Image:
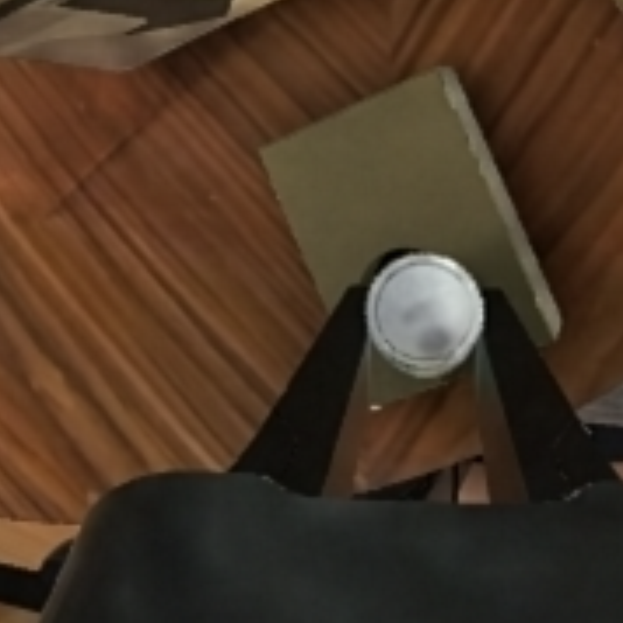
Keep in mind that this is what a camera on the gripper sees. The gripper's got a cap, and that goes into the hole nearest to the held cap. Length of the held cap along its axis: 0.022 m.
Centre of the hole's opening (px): (407, 299)
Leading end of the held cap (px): (424, 326)
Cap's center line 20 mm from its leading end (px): (426, 314)
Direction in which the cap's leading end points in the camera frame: [0.00, 0.30, 0.95]
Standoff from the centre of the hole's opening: 13.9 mm
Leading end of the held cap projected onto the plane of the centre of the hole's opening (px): (438, 310)
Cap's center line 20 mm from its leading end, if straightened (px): (400, 355)
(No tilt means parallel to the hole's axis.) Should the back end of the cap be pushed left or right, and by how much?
Left, 12°
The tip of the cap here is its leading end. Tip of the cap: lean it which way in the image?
Right
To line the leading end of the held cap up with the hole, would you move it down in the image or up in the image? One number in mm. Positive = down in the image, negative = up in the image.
-1.8
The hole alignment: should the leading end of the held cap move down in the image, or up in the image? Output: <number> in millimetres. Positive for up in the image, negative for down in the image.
1.8
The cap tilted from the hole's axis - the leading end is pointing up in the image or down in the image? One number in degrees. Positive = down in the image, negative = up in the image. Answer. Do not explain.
20
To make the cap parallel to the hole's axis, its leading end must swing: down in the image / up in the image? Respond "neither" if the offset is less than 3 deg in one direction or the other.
Up
